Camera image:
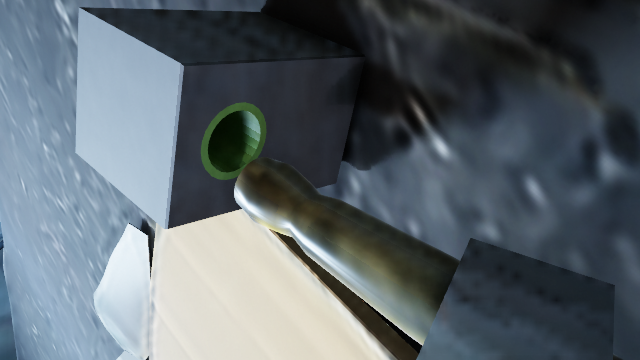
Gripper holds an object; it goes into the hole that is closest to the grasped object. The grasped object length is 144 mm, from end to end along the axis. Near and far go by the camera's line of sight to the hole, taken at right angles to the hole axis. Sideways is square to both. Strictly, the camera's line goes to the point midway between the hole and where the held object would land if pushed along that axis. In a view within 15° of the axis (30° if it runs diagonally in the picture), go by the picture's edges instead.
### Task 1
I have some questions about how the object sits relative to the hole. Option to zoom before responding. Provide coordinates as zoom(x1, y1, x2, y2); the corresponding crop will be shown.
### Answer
zoom(110, 0, 420, 310)
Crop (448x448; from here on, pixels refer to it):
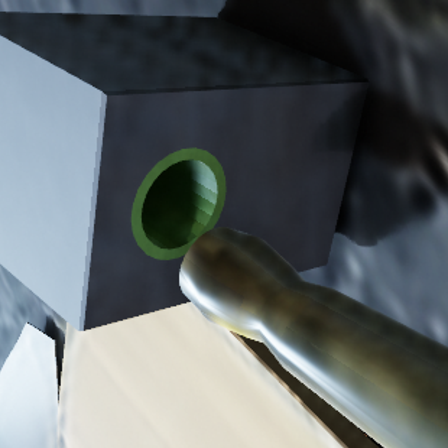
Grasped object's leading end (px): (198, 255)
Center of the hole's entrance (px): (180, 205)
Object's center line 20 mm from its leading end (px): (326, 340)
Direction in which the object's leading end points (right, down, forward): [-0.73, -0.44, 0.52]
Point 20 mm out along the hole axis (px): (289, 273)
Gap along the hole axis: 9.9 mm
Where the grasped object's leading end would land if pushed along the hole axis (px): (148, 222)

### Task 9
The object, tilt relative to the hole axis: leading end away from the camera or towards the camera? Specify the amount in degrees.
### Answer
4° towards

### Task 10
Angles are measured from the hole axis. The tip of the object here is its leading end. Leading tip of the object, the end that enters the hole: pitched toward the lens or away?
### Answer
Toward the lens

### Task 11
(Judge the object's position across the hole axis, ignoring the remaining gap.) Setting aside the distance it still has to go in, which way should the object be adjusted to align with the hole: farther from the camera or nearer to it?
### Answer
Farther

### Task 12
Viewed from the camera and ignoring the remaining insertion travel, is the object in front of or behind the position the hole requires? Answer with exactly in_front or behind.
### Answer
in_front
